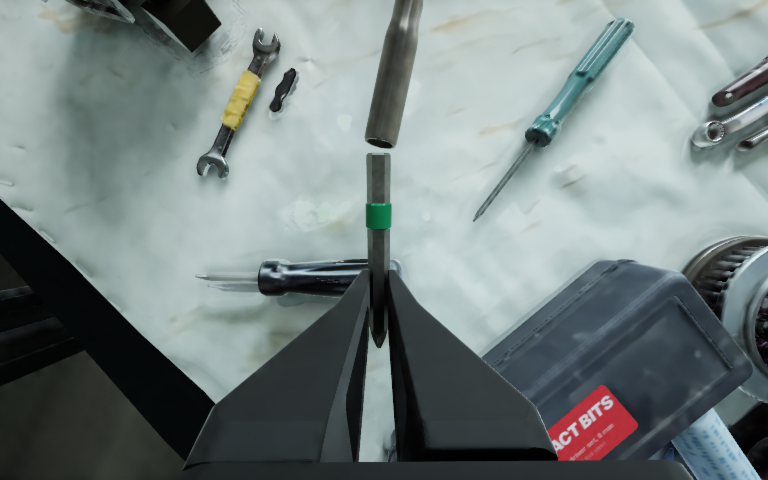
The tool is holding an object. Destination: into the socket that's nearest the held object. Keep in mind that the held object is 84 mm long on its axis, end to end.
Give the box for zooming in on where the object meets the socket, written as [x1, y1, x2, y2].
[320, 100, 450, 230]
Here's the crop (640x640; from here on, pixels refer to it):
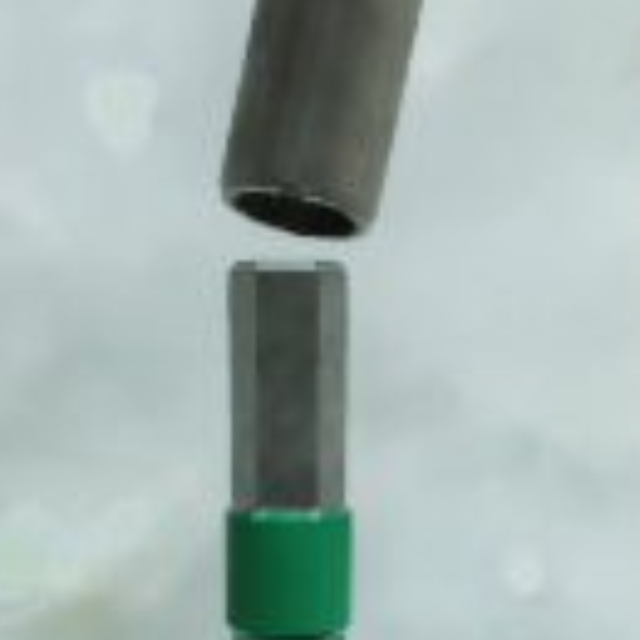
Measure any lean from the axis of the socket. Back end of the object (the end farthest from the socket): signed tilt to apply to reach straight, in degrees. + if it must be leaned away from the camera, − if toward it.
-10.0°
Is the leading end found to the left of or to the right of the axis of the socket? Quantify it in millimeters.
0 mm
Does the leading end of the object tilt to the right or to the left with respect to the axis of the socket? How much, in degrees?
left, 12.4 degrees
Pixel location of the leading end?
(287, 261)
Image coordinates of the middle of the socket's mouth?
(295, 215)
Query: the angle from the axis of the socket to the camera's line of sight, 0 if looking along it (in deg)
75.0 degrees
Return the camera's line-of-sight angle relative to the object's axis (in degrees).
86.9 degrees
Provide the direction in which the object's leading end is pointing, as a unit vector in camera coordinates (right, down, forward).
[0.00, -0.97, -0.25]
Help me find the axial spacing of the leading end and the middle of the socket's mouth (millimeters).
4 mm
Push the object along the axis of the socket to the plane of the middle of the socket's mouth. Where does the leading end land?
(297, 215)
